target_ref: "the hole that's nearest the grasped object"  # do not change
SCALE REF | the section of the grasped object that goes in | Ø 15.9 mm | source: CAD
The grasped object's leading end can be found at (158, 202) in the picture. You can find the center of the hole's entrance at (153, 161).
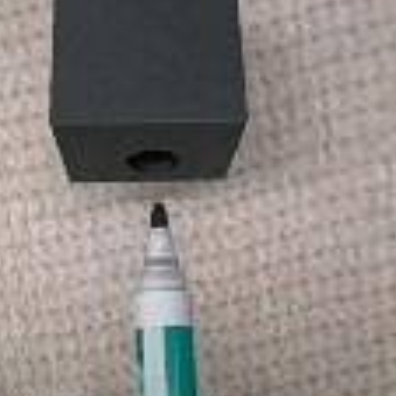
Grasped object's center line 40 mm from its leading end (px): (165, 344)
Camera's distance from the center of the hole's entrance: 16.6 cm
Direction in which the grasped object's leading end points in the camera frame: [-0.04, -0.96, 0.29]
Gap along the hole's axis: 16 mm
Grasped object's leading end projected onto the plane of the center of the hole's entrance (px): (156, 152)
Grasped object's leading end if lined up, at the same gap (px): (154, 210)
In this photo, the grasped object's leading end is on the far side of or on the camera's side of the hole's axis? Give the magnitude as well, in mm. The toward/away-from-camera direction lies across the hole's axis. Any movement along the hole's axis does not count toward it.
Hard to tell from this view: somewhere between 13 mm to the camera's side and 1 mm to the camera's side. A closer look or another angle would help.
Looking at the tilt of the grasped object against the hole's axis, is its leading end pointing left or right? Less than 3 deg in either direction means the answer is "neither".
neither
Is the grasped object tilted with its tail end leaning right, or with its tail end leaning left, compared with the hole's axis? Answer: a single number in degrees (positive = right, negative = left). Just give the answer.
1.0
